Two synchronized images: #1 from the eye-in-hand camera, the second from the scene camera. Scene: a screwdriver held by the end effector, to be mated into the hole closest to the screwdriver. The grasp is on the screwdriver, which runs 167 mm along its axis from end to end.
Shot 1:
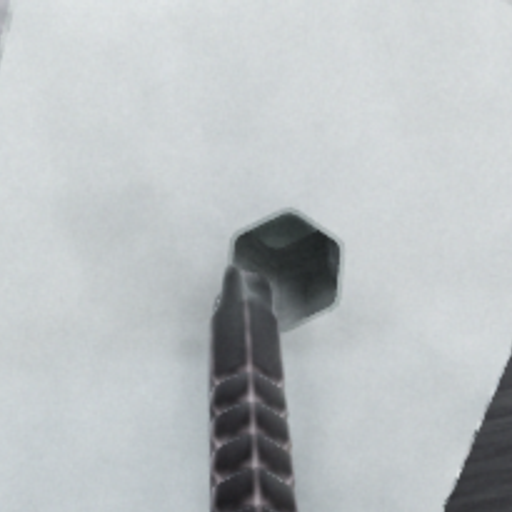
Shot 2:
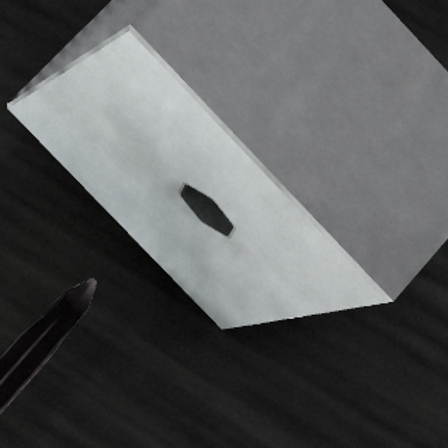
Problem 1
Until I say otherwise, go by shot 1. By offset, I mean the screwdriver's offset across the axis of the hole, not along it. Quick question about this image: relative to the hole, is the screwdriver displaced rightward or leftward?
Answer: It's displaced leftward.

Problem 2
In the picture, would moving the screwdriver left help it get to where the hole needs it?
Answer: No

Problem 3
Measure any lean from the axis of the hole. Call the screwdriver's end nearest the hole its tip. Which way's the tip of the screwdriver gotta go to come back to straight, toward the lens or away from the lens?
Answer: Away

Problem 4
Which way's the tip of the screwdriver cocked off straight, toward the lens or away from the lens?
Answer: Toward

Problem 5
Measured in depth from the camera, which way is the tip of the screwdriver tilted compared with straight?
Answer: Toward the camera

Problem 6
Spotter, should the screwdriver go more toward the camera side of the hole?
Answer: No

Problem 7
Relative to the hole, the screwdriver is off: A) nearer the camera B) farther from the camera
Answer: A
